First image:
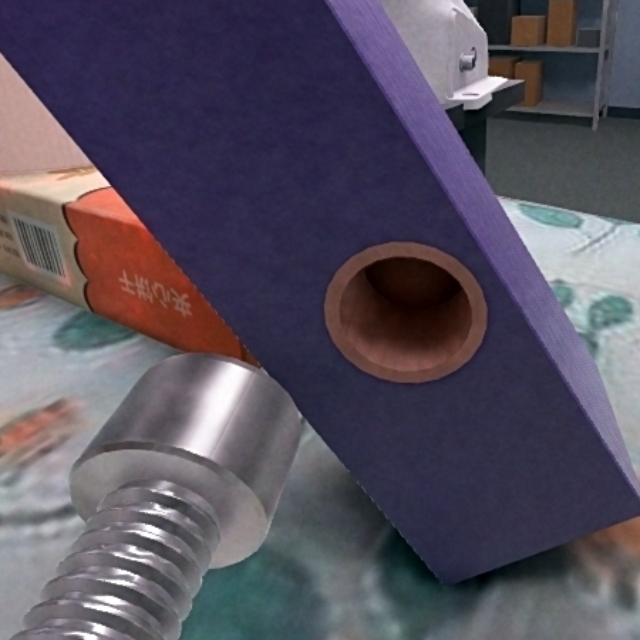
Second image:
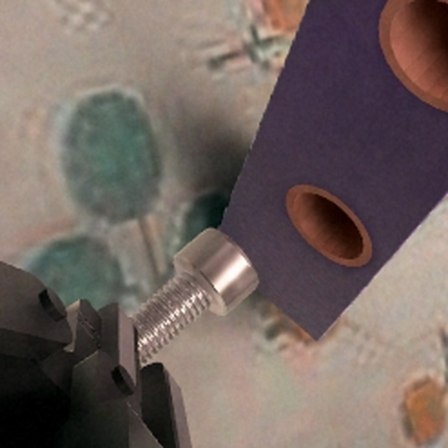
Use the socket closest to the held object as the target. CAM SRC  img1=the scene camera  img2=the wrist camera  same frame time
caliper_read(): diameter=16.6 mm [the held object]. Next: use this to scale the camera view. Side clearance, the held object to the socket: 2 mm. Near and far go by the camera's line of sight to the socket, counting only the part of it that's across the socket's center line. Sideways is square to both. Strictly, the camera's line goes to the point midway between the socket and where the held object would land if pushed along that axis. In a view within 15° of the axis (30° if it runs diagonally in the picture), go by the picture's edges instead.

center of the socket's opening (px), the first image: [405, 316]
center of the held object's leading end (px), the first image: [221, 411]
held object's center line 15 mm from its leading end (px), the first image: [131, 578]
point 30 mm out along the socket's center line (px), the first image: [372, 484]
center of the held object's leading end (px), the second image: [232, 256]
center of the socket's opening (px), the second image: [327, 226]
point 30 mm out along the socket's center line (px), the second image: [247, 310]
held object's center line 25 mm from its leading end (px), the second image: [146, 331]
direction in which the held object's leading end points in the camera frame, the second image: [0.74, -0.62, 0.27]
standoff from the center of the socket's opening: 28.8 mm
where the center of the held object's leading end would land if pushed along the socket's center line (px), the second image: [314, 174]
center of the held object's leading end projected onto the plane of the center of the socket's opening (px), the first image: [305, 270]

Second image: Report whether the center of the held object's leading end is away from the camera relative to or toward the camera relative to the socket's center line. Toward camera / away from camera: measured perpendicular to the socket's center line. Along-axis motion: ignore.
toward

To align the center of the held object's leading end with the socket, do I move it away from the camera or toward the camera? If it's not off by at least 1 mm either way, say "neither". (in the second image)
away

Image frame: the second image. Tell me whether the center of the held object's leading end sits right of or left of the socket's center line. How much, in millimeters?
left, 10.6 mm

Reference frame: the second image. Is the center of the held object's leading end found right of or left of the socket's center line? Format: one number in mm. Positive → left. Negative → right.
10.6

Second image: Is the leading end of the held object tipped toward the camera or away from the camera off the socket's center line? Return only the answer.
toward

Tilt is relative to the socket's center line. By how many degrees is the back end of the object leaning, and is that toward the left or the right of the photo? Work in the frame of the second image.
4°, toward the left.

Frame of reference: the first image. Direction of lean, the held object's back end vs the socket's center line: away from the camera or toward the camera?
away

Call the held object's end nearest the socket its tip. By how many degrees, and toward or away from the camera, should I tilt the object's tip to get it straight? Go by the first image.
7 degrees, away from the camera.
